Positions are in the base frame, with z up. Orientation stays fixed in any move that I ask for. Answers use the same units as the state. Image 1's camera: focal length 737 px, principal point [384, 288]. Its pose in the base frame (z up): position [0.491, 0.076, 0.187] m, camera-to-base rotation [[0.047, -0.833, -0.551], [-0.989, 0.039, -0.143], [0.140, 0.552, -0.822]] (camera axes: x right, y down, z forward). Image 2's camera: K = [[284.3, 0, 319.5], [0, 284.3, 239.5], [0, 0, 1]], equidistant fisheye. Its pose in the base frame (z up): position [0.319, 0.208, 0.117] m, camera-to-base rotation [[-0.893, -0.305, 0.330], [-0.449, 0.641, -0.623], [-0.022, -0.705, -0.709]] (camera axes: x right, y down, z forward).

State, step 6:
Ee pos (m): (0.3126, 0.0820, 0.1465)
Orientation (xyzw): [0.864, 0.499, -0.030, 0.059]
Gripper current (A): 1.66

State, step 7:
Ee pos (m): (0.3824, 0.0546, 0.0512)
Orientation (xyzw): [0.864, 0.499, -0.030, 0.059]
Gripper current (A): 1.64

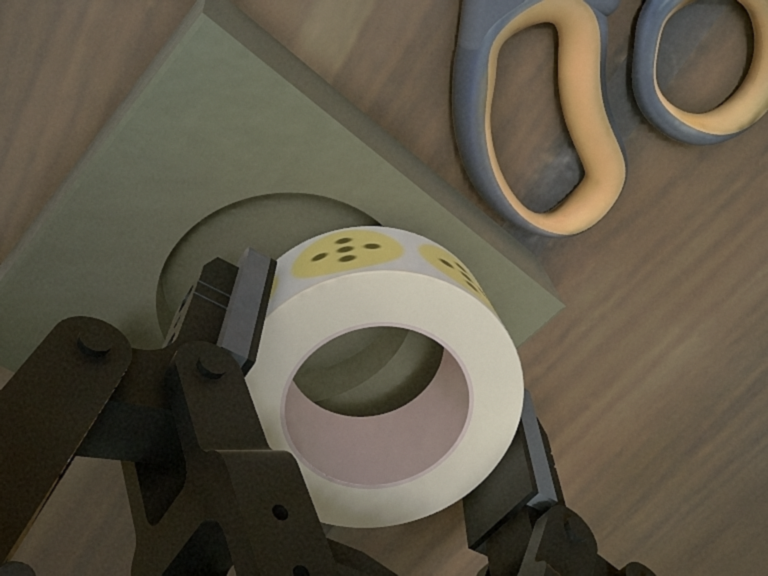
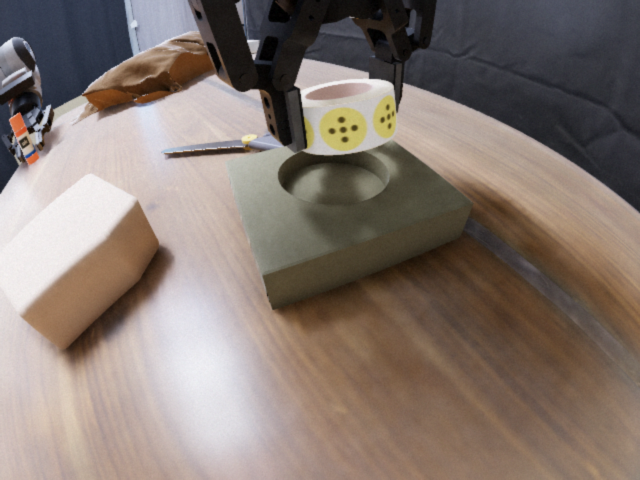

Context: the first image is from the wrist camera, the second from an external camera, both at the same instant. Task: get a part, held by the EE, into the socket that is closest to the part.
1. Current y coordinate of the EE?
0.0546 m
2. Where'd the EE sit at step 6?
(0.3126, 0.0820, 0.1465)
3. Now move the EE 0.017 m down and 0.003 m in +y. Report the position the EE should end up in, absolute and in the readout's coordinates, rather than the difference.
(0.3824, 0.0576, 0.0342)
